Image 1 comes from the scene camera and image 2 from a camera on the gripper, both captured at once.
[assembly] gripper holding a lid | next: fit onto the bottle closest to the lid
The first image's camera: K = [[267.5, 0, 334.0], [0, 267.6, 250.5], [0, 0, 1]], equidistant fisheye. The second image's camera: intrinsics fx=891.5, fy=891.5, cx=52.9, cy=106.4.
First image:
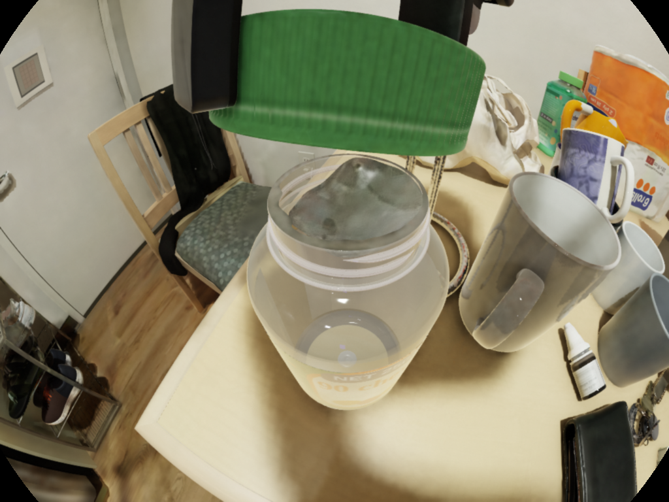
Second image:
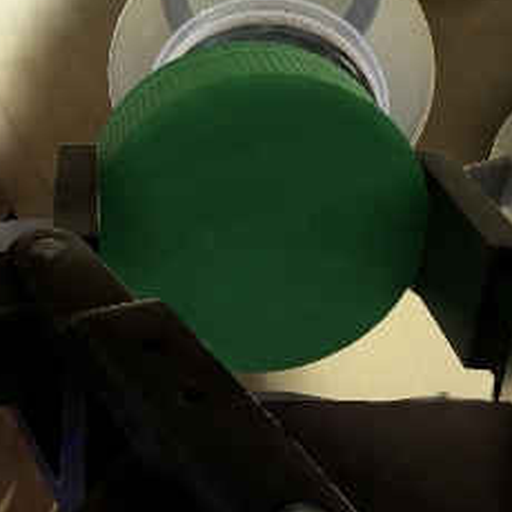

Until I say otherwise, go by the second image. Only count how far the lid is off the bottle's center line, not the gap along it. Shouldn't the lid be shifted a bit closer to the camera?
Yes
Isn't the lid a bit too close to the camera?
No
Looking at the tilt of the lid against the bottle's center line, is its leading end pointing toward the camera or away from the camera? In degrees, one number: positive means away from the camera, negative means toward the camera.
1
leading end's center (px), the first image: (339, 112)
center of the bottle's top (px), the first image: (348, 190)
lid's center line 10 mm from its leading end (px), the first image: (344, 72)
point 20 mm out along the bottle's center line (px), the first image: (347, 128)
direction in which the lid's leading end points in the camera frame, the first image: [-0.11, 0.76, 0.64]
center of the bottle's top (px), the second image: (263, 130)
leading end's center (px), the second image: (240, 188)
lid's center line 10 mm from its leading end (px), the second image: (249, 211)
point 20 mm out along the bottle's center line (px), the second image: (261, 169)
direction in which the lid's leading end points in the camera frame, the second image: [0.02, -0.35, 0.94]
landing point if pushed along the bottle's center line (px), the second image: (244, 136)
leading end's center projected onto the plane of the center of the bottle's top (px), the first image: (341, 198)
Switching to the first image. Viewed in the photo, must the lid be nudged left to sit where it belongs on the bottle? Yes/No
No
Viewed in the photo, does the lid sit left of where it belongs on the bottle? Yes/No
Yes
